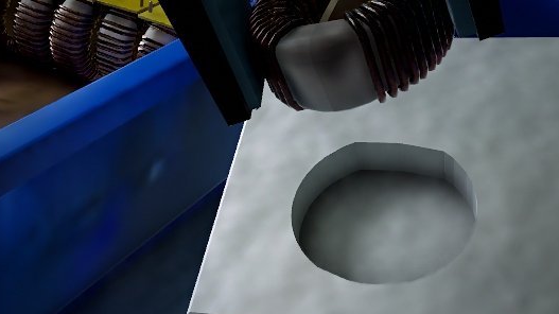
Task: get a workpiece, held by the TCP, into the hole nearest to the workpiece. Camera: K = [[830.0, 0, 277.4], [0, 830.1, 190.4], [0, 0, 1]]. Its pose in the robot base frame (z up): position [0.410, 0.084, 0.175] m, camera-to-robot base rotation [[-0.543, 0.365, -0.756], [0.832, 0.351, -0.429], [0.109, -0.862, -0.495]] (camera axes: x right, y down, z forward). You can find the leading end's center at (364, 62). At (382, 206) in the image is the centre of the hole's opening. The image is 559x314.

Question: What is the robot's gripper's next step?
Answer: Tilt the workpiece's tail end 11 degrees right and 12 degrees to the near side, pivoting on its leading end. Move the workpiece 5.3 mm to the near side. Then push it straight in.

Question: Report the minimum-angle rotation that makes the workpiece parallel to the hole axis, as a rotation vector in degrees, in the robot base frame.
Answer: [-14, 4, 7]

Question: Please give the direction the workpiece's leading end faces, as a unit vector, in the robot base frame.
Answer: [-0.38, 0.31, -0.87]

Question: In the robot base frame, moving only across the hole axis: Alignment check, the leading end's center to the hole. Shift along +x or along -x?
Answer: +x
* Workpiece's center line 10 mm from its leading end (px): (347, 18)
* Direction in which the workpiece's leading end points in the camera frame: [0.37, 0.72, 0.59]
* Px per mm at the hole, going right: 4.5
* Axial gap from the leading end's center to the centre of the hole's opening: 38.8 mm
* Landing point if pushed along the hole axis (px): (382, 187)
